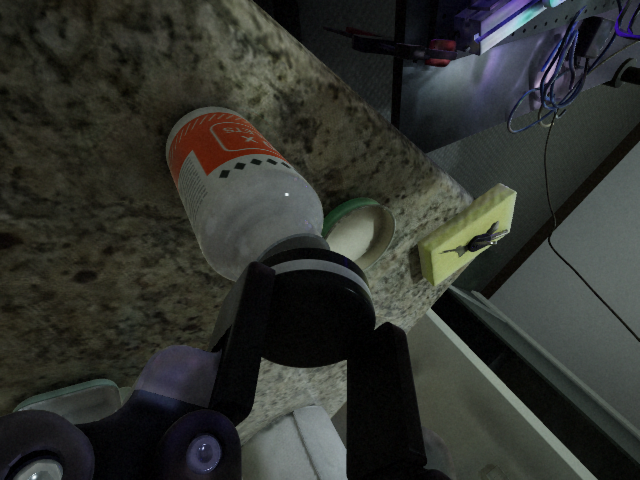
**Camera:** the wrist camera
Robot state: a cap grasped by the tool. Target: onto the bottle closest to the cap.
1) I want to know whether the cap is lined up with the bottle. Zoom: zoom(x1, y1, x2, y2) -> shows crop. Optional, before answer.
zoom(190, 170, 420, 400)
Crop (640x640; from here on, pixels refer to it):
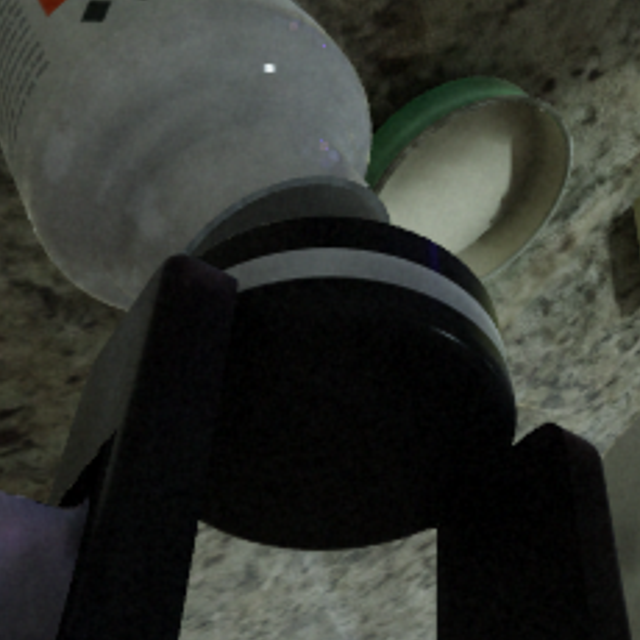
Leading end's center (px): (326, 349)
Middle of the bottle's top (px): (283, 279)
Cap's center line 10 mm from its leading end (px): (327, 417)
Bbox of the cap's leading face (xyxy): [151, 212, 498, 458]
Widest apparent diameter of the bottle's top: 256 px
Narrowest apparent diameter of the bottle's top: 165 px
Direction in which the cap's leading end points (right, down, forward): [-0.04, -0.60, 0.80]
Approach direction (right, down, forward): [-0.47, -0.58, 0.67]
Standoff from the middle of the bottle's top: 12.6 mm
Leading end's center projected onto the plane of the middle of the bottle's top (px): (281, 279)

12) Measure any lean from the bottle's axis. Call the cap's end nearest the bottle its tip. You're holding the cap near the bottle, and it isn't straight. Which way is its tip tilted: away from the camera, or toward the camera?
away

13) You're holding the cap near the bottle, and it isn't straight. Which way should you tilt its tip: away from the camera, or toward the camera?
toward

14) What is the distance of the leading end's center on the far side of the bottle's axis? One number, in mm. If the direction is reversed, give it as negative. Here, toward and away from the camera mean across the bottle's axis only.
-0.2

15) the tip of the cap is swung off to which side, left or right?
right

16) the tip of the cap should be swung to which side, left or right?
left
